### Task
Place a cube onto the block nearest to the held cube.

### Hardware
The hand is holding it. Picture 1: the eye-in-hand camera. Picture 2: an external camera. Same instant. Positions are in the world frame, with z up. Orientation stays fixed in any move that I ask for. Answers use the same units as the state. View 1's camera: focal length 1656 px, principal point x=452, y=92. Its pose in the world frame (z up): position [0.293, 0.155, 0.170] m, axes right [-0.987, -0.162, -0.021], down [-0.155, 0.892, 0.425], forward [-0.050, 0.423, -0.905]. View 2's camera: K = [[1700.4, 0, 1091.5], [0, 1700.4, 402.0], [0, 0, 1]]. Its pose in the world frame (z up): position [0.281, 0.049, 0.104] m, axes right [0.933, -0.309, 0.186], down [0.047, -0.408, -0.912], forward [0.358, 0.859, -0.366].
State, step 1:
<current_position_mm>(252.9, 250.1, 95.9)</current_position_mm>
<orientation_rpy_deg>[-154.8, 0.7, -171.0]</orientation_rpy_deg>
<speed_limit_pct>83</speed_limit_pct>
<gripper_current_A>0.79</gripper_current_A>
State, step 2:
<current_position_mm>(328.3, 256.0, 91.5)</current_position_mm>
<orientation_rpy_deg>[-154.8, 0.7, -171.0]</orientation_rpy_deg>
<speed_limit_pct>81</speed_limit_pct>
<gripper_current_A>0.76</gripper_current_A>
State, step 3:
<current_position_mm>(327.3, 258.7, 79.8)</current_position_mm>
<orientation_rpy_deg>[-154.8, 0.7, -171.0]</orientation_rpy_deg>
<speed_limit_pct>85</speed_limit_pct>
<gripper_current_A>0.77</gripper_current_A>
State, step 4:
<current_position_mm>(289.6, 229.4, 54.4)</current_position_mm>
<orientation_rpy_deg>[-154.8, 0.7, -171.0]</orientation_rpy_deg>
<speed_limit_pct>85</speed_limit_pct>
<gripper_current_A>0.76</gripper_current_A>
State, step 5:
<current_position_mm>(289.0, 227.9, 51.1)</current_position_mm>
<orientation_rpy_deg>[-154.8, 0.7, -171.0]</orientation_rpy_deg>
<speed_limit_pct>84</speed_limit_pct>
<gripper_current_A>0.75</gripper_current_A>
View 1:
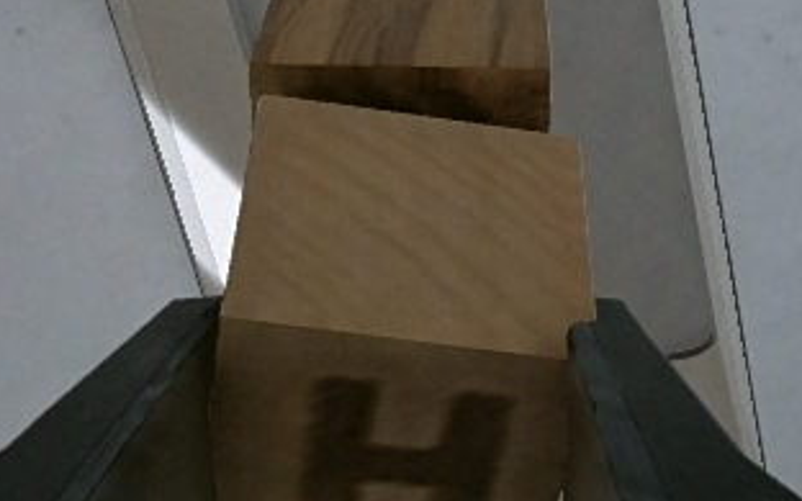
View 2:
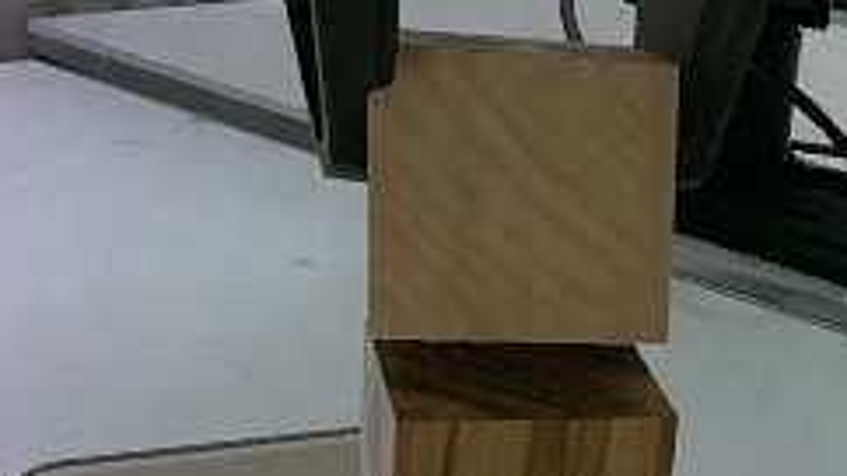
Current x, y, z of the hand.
(289.0, 227.9, 51.1)
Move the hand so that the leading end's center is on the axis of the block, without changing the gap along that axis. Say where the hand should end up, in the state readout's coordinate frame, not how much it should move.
(289.2, 227.1, 51.1)
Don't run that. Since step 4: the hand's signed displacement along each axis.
(-0.6, -1.5, -3.3)
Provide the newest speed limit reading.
84%
